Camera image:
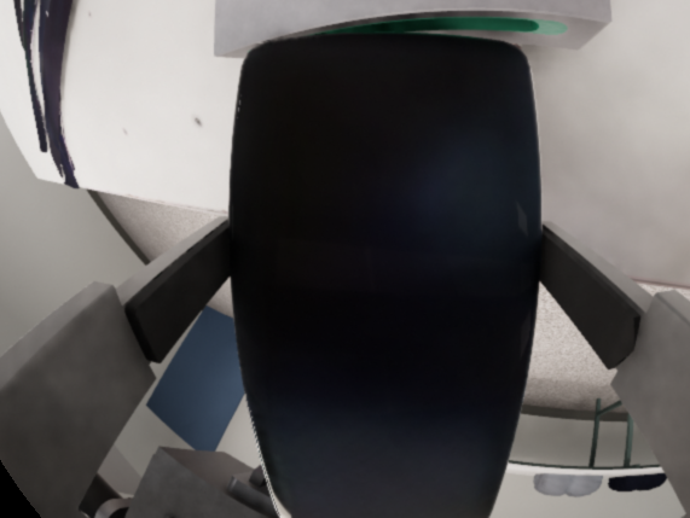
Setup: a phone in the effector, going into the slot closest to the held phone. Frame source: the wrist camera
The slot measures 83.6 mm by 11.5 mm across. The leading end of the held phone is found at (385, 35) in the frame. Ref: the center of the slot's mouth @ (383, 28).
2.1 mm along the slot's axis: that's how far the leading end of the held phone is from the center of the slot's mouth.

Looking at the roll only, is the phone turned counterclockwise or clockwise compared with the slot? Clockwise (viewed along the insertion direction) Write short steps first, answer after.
Across its leading end, its midline runs from (260, 45) to (512, 46)
Matched to the slot, that would run from (282, 64) to (520, 19)
So it's rolled about 22° clockwise
=> Clockwise

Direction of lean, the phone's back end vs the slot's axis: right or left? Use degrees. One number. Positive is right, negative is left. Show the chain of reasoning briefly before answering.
Leading end at (385, 35)
50 mm back along its center line: (385, 213)
If it were straight, that would be at (387, 204)
The difference has a component of 2.8 px left
At about 3.64 px/mm, that's 2.8 / 3.64 = 0.8 mm
Its back end leans asin(0.8 / 50) = 1° that way, so its leading end points right
=> -1

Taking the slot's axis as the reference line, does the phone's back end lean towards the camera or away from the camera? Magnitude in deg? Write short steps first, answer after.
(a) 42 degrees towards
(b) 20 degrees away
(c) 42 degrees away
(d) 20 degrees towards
If it were straight, the phone would be seen about 76° from end-on
It's seen about 56° from end-on
Its back end leans 76 - 56 = 20° towards the camera, so its leading end points away from the camera
=> d
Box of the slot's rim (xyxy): [258, 20, 541, 51]
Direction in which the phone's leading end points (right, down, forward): [0.00, -1.00, -0.03]
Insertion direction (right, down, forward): [-0.01, -0.93, -0.37]
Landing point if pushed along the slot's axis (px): (385, 29)
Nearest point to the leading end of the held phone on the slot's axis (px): (383, 35)
